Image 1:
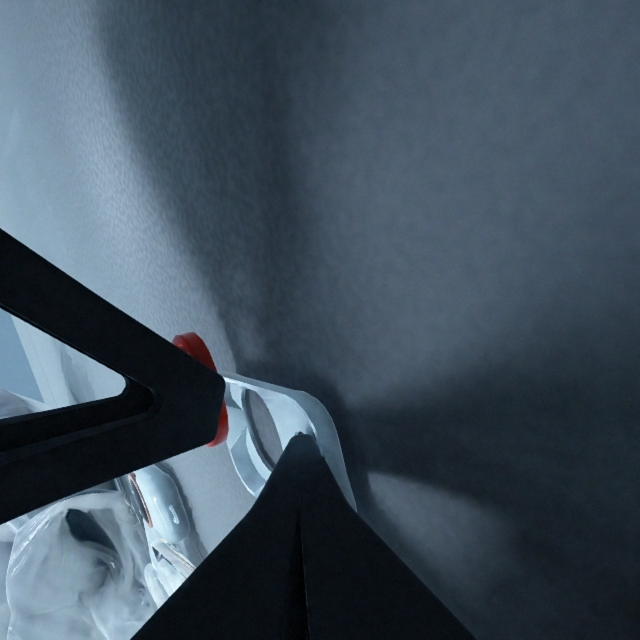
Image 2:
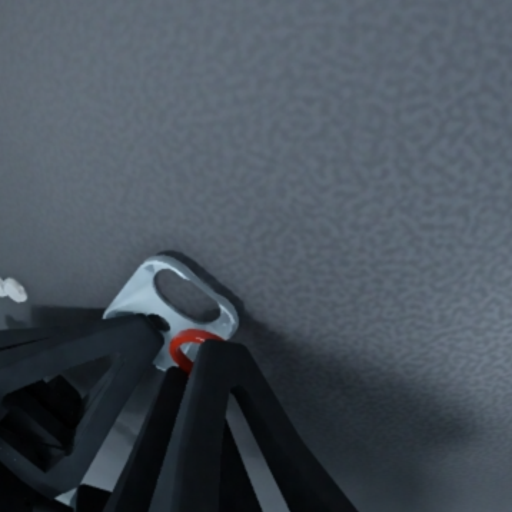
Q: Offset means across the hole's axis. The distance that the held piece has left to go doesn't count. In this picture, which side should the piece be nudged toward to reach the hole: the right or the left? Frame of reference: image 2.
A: It should be nudged toward the left.

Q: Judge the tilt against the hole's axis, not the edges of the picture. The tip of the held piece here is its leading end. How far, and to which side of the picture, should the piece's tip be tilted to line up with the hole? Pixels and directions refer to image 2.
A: 4° to the right

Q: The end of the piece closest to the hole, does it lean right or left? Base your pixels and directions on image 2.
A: It leans left.
